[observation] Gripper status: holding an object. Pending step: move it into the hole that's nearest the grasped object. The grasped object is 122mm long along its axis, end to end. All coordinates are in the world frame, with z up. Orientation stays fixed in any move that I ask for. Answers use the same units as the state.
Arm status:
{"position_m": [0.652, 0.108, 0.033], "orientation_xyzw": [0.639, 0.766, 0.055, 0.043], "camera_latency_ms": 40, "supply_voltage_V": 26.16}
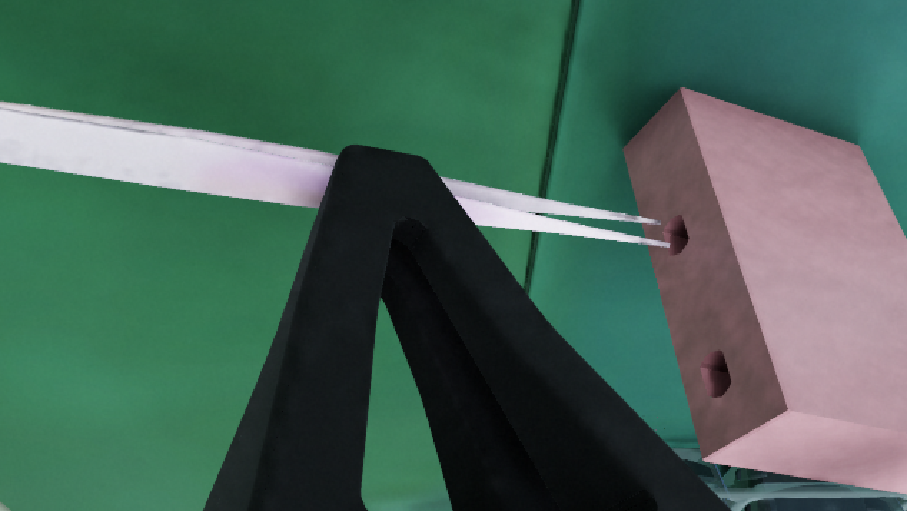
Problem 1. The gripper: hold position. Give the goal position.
[0.652, 0.108, 0.033]
